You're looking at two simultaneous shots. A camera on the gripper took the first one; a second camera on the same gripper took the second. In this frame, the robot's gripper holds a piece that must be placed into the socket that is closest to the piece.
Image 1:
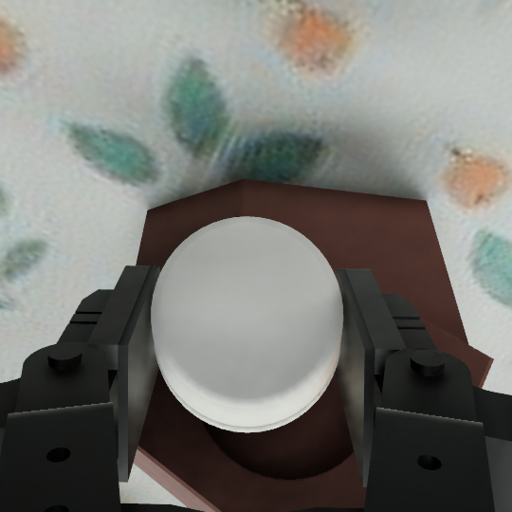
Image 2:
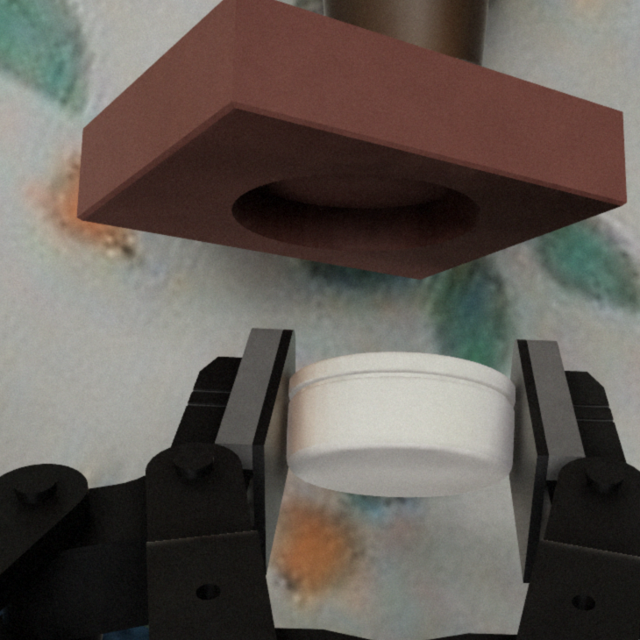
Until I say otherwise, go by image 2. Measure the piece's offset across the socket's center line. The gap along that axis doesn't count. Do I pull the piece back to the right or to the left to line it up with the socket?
left
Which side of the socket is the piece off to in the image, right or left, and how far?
Right, 7.7 mm
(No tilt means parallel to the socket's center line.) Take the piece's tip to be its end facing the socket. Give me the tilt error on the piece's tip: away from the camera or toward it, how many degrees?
Away from the camera, 8.7°
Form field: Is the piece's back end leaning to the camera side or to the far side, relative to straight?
The back end leans 8.7° to the camera side.
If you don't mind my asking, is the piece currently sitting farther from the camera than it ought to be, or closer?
closer
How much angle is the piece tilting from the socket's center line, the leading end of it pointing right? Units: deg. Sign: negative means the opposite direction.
1.8
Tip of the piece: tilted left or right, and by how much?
Right by 1.8°
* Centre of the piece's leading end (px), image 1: [247, 328]
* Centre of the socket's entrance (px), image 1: [285, 375]
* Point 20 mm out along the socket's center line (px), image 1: [285, 335]
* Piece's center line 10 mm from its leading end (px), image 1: [247, 311]
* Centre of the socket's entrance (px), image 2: [358, 216]
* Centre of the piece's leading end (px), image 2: [402, 389]
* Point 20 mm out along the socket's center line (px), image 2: [356, 329]
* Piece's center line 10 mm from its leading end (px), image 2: [400, 448]
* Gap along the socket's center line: 30.9 mm
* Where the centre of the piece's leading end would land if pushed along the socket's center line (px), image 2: [402, 210]
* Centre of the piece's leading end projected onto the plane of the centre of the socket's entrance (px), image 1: [252, 391]
